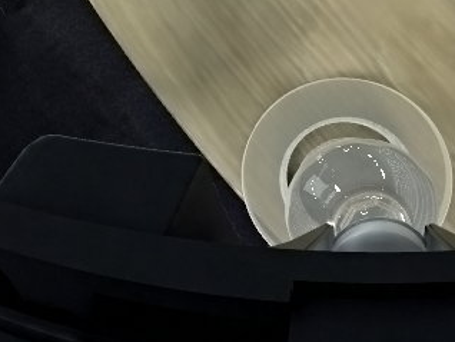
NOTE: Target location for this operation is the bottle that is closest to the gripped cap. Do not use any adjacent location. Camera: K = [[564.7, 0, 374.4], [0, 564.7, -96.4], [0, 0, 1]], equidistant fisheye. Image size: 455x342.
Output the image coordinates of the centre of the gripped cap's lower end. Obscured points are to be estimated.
(379, 265)
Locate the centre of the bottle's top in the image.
(374, 232)
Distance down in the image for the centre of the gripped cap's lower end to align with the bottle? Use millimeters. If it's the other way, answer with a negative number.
-3.3
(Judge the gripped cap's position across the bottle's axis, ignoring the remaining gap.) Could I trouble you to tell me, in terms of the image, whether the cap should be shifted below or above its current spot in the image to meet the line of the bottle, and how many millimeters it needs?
Above, 3.3 mm
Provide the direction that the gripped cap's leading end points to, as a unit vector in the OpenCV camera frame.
[0.01, 0.31, 0.95]
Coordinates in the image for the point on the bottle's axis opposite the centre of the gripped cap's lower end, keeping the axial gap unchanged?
(386, 253)
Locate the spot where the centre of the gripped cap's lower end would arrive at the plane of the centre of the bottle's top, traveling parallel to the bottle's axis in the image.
(368, 242)
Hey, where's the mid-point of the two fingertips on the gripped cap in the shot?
(375, 236)
